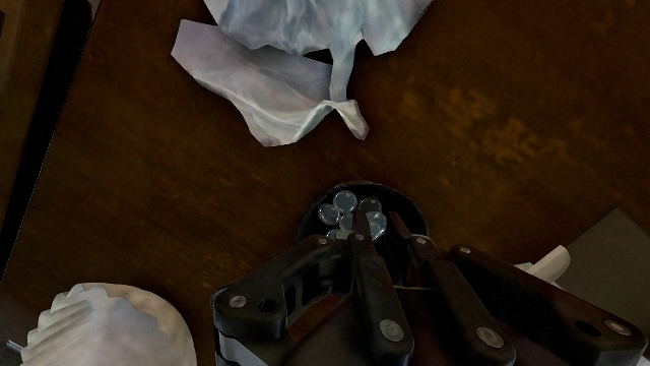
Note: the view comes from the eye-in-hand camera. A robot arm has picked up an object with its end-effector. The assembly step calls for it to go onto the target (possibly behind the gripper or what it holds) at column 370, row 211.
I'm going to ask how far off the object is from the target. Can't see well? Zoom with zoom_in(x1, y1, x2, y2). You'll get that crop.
zoom_in(320, 170, 430, 280)
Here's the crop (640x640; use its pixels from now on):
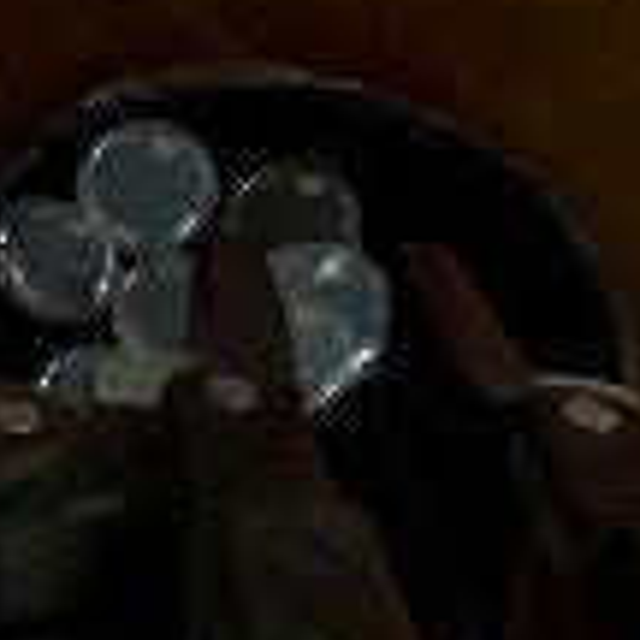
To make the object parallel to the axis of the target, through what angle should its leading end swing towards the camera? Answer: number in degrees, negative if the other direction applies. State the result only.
-5
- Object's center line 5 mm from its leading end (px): (315, 326)
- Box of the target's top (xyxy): [253, 203, 339, 282]
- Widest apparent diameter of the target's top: 87 px
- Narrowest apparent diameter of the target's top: 79 px
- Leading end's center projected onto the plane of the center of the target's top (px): (286, 229)
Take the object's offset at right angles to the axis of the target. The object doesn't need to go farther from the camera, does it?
Yes, it does.
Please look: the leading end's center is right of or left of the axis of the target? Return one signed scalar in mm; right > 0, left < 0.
-0.7
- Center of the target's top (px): (296, 243)
